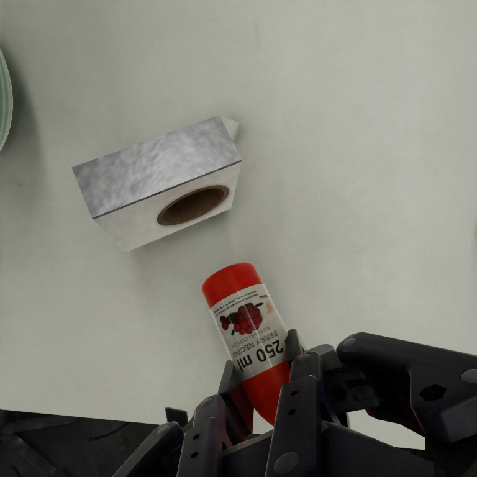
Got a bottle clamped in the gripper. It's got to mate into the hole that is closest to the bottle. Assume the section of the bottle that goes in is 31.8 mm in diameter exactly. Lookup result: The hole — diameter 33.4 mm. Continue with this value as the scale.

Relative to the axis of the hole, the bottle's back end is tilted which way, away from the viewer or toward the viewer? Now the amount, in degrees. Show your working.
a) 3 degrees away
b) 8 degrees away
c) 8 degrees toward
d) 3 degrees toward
If it were straight, the bottle would be seen about 83° from end-on
It's seen about 75° from end-on
Its back end leans 83 - 75 = 8° toward the viewer, so its leading end points away from the viewer
Answer: c
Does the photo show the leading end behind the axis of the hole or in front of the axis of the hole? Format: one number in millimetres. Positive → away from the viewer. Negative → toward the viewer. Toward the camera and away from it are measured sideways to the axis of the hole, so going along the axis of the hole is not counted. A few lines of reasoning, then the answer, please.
Leading end at (226, 273), hole at (193, 206)
Gap along the axis ≈ 35.0 mm
Pushed straight in, it lands at (199, 218)
Its miss has a component of 13.4 px away from the viewer
Scale that way ≈ 0.59 px/mm
Offset = 13.4 / 0.59 = 22.7 mm
Answer: 22.7
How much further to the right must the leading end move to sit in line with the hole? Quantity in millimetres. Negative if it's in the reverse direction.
-0.2
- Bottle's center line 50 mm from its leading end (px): (267, 361)
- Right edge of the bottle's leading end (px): (250, 262)
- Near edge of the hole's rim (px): (188, 195)
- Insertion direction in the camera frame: [-0.43, -0.88, 0.20]
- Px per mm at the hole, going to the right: 2.0
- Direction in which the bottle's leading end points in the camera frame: [-0.42, -0.84, 0.34]
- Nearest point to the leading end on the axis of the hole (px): (223, 268)
